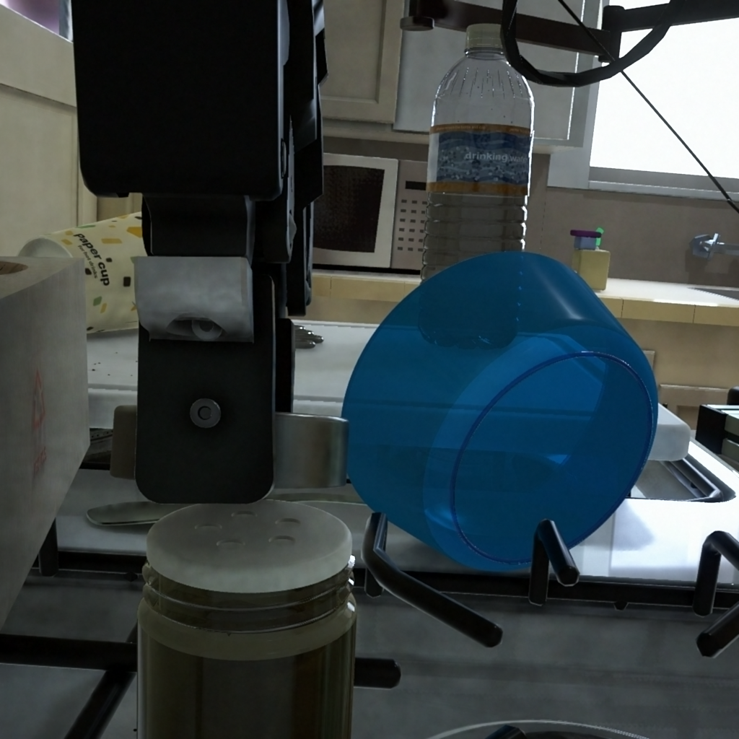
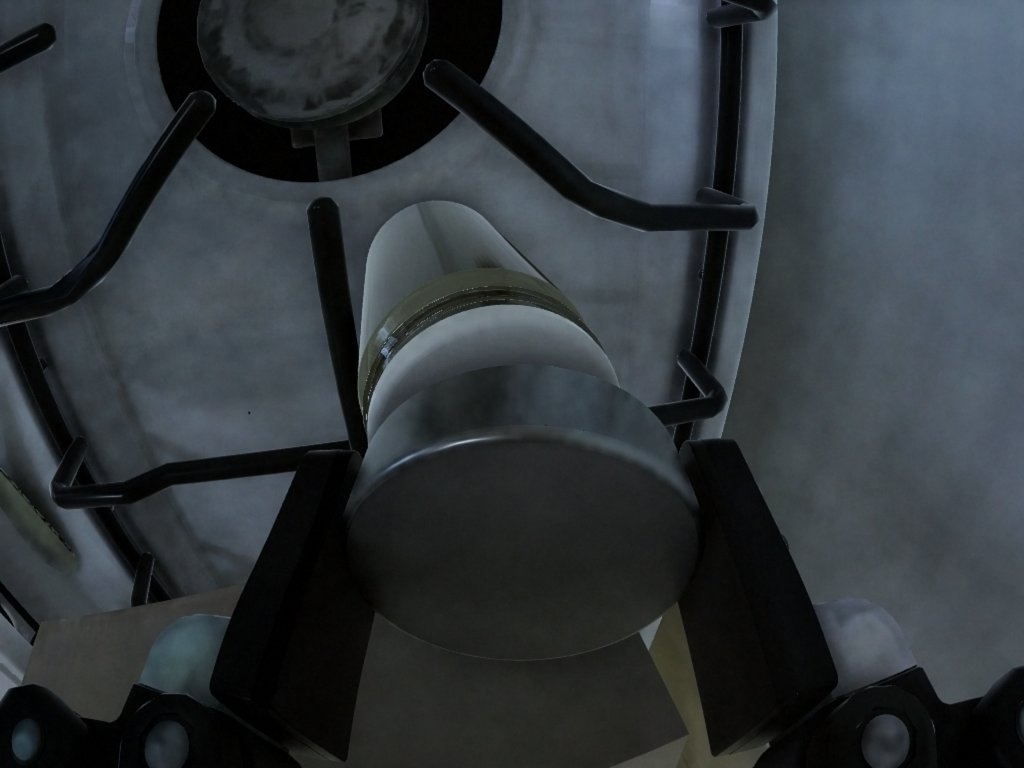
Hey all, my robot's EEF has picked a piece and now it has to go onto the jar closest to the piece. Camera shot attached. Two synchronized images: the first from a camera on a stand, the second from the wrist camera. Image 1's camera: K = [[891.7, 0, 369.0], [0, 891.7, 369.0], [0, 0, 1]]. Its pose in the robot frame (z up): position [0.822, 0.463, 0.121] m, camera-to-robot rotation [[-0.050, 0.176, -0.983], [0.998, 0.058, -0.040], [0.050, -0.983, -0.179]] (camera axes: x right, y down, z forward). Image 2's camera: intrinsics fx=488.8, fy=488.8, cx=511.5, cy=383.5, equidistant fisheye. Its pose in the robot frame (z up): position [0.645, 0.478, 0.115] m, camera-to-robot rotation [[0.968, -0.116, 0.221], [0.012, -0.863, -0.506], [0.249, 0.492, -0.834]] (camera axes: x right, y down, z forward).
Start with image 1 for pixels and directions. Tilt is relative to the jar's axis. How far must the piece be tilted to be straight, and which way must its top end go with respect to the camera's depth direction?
15 degrees, top end toward the camera
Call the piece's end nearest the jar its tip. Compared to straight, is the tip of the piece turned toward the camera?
Yes
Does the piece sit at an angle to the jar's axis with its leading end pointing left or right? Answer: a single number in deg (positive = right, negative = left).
-2
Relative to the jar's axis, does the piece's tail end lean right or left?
right
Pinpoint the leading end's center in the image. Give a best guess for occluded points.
[230, 480]
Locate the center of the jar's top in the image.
[251, 529]
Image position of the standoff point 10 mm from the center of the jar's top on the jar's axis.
[252, 479]
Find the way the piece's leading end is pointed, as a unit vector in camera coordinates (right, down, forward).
[-0.05, 1.00, -0.08]
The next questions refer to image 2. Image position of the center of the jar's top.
[502, 440]
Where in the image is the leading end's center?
[521, 504]
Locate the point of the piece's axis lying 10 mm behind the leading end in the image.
[522, 561]
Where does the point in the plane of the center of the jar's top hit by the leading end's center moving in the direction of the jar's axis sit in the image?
[505, 461]
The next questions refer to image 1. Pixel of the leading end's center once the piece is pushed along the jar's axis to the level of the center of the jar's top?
[229, 528]
